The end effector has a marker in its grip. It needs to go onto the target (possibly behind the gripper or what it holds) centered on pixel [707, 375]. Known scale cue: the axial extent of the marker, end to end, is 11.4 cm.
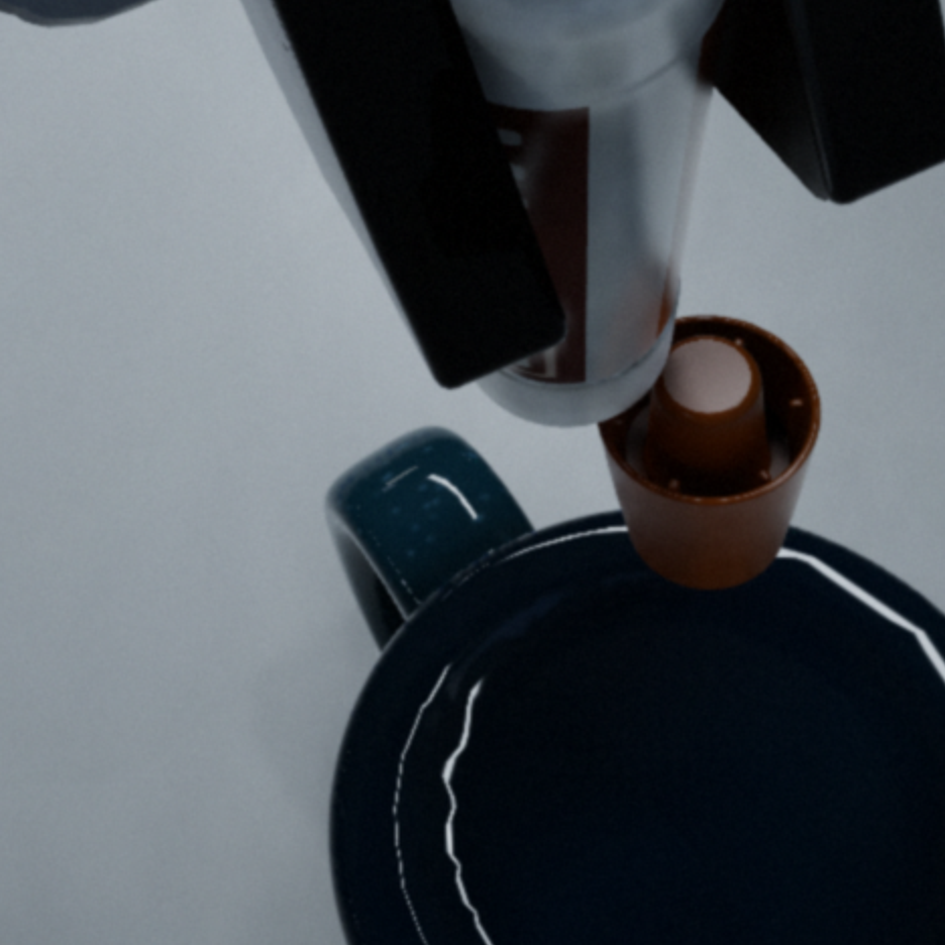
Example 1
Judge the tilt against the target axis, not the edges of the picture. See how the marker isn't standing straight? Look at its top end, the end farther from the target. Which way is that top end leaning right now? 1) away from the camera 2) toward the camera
2
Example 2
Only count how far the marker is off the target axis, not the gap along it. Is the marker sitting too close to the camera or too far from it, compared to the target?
Too far
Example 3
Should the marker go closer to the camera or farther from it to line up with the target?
Closer
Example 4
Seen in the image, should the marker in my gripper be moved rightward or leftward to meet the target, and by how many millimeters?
Rightward, 11.6 mm
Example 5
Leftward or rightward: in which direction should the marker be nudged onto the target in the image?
Rightward
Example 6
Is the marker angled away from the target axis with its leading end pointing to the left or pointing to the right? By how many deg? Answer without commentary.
left, 2.0°
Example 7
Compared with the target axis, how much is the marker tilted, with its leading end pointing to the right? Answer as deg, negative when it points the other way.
-2.0
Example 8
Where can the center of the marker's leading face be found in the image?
(563, 325)
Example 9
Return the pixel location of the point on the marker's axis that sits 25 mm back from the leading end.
(561, 248)
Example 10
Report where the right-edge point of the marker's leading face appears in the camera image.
(672, 322)
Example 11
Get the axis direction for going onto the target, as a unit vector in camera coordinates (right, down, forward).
[0.25, 0.53, 0.81]
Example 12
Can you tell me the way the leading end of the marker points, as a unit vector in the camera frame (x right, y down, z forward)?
[0.24, 0.26, 0.93]
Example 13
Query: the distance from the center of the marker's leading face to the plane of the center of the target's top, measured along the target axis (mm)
3.8 mm
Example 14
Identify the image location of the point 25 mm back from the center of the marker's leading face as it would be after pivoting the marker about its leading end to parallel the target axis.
(545, 159)
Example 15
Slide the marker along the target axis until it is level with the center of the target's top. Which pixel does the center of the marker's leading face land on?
(565, 347)
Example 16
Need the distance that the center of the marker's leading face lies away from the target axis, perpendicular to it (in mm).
12.0 mm
